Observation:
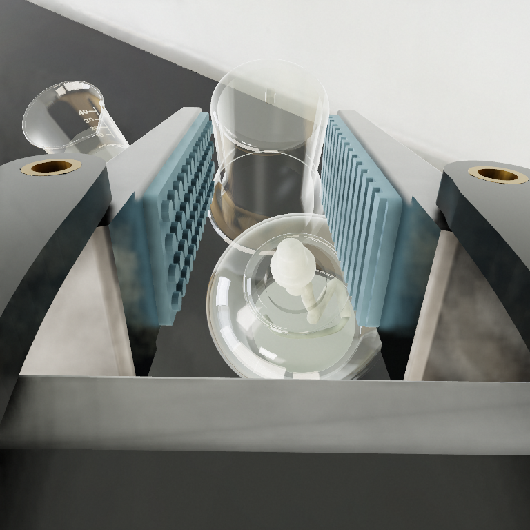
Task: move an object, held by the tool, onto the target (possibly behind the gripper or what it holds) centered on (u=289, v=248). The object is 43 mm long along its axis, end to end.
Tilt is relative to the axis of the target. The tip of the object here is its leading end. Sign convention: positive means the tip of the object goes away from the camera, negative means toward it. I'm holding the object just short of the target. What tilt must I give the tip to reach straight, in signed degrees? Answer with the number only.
-1.7
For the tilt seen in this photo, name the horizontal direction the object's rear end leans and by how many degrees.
Right, 7.6°
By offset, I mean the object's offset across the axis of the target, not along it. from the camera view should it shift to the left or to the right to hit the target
to the right
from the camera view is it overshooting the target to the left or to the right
to the left
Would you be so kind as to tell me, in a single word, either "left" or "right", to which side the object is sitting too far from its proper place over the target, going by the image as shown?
left
